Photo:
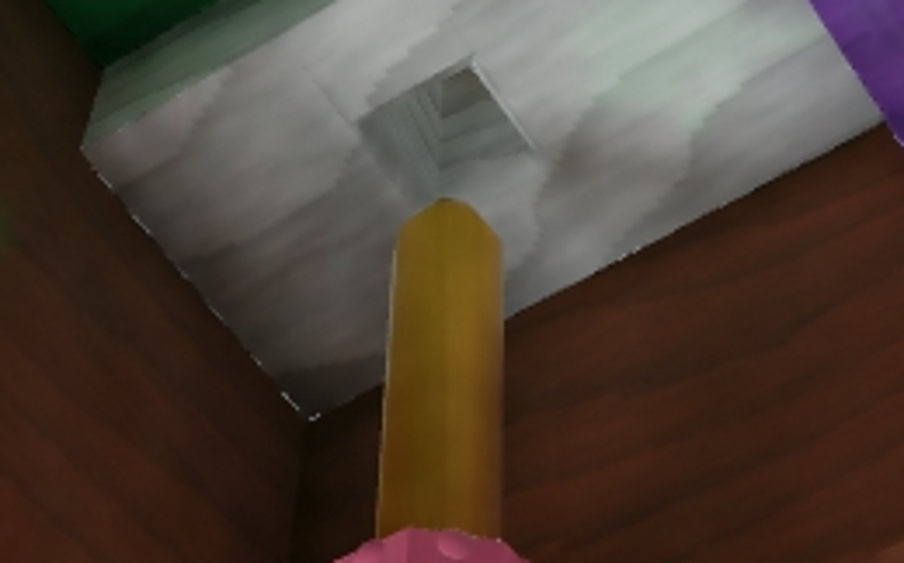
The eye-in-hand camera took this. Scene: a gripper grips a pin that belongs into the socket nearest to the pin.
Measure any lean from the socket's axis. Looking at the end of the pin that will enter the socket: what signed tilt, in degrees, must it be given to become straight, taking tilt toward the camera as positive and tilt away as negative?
-7°
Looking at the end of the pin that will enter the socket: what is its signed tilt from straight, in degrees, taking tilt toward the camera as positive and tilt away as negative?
7°
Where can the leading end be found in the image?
(449, 217)
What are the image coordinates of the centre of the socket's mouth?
(453, 143)
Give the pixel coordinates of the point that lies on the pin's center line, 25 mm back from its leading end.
(437, 539)
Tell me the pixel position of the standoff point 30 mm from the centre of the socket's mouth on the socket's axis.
(442, 448)
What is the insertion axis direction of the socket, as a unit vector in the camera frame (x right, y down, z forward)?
[0.02, -0.49, 0.87]
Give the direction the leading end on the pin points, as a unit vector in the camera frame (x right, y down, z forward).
[0.02, -0.60, 0.80]
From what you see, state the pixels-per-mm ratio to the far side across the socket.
13.9
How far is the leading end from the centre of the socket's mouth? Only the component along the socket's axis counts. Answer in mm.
8.9 mm
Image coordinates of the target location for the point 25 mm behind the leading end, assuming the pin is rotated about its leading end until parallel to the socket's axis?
(438, 492)
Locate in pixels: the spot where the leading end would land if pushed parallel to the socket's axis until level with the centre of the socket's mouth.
(452, 138)
